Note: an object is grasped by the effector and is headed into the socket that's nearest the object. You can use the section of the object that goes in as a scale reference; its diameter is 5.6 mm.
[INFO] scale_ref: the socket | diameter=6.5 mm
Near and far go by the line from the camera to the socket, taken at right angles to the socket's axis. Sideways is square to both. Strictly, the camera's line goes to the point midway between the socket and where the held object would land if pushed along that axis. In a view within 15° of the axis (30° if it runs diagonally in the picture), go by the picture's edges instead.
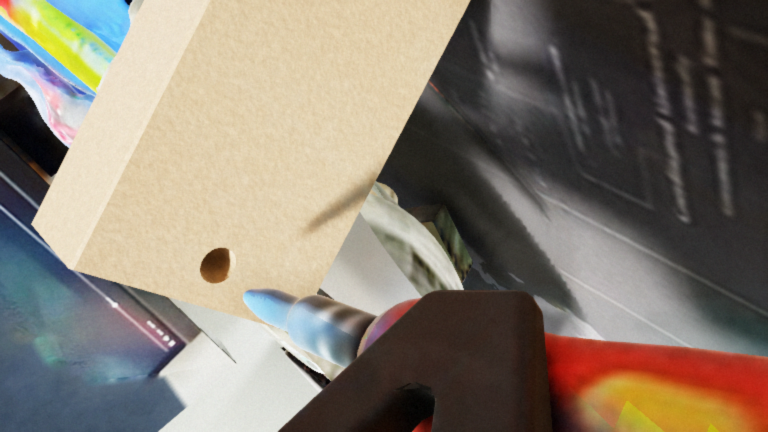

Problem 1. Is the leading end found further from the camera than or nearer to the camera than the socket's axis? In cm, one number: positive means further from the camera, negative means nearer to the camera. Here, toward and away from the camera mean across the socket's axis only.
0.39
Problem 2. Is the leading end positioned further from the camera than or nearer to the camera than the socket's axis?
Further
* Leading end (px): (246, 295)
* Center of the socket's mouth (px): (218, 265)
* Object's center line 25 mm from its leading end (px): (350, 337)
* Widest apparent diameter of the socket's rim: 40 px
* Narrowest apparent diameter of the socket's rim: 32 px
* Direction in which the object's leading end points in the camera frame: [-0.70, -0.17, 0.70]
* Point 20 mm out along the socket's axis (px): (282, 320)
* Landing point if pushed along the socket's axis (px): (229, 280)
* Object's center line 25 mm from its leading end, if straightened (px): (334, 371)
